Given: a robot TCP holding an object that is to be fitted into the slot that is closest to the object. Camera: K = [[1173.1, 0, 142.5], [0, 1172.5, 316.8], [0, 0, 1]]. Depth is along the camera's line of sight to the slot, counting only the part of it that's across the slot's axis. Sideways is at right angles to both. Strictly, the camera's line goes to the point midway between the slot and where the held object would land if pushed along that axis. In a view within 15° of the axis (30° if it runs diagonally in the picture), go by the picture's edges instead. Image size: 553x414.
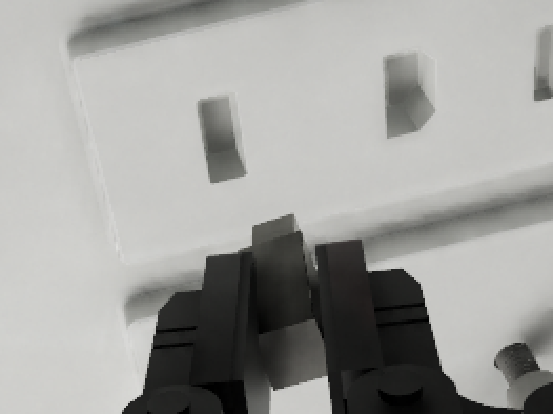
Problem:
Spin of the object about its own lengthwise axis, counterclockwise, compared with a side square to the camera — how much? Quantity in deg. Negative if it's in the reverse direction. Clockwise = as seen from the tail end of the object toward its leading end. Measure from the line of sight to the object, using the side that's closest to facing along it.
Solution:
18
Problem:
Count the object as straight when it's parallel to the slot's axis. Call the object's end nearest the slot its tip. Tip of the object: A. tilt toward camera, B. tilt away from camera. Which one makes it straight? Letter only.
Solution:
A
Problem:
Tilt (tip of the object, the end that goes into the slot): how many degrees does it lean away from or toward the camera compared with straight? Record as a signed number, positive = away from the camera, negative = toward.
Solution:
14°
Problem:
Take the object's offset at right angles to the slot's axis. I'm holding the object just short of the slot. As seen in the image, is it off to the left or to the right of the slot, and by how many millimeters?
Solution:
To the right, 2.9 mm
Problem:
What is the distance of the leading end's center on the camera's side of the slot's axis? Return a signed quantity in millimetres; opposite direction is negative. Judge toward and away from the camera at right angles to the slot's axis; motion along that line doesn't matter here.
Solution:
5.1
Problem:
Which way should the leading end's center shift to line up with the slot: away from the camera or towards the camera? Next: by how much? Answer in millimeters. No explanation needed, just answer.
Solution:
Away, 5.1 mm
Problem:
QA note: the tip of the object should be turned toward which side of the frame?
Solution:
Left
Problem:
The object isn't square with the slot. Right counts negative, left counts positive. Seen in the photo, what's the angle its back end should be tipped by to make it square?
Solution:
-10°
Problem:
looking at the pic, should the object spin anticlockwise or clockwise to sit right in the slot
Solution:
clockwise
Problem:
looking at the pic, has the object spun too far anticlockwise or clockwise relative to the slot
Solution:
anticlockwise
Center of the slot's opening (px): [222, 139]
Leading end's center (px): [292, 268]
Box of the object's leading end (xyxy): [252, 212, 330, 320]
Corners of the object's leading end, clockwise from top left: [252, 226], [293, 212], [330, 308], [290, 320]
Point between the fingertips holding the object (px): [292, 327]
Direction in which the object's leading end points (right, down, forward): [0.10, -0.52, 0.85]
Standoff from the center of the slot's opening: 47.9 mm
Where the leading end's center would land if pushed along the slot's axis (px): [229, 112]
